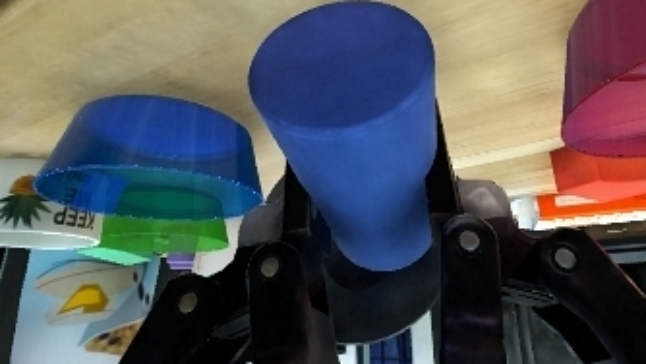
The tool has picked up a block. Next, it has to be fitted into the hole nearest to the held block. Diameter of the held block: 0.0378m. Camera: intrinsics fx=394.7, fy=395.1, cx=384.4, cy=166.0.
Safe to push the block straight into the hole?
Not yet. Tilt the block's back end 4 degrees to the right and 13 degrees toward the bottom of the picture, pivoting on its leading end. Move the block 12 mm to the left and 4 mm toward the bottom of the picture. Then slide it straight in.
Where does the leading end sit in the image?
[385, 220]
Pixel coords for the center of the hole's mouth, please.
[353, 234]
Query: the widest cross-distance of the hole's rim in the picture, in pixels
106 px
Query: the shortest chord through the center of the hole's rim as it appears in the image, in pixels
102 px
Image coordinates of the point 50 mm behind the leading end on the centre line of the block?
[361, 137]
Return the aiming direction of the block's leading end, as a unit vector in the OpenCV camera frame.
[0.12, 0.54, 0.84]
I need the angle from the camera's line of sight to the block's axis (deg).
26 degrees
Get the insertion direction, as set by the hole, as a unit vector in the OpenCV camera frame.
[0.06, 0.33, 0.94]
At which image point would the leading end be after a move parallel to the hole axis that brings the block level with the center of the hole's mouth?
[386, 224]
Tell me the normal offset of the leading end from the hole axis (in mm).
13 mm
